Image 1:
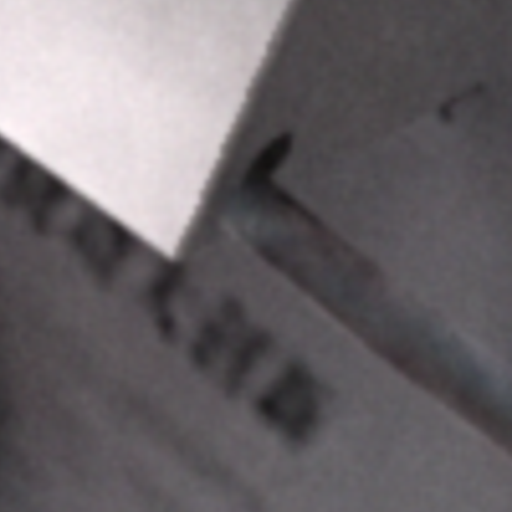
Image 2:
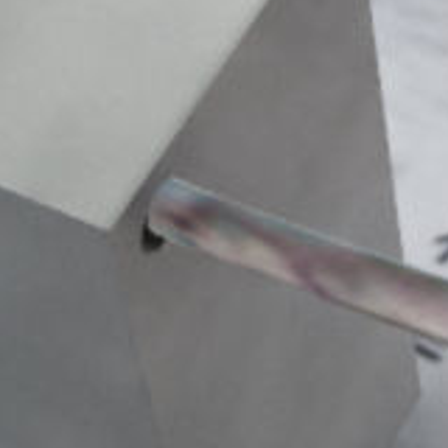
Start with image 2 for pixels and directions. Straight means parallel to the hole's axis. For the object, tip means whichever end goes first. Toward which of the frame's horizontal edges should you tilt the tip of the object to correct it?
Toward the top edge

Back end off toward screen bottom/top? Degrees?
Toward screen top, 2°

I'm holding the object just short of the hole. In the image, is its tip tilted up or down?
Down

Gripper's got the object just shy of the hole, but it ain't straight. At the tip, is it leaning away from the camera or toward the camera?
Away

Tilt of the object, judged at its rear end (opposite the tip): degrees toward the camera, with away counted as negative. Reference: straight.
3°

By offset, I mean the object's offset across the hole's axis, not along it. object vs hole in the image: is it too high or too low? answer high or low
high

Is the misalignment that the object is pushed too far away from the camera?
No

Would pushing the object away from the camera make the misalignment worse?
No

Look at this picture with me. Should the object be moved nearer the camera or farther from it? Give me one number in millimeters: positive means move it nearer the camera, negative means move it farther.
-4 mm
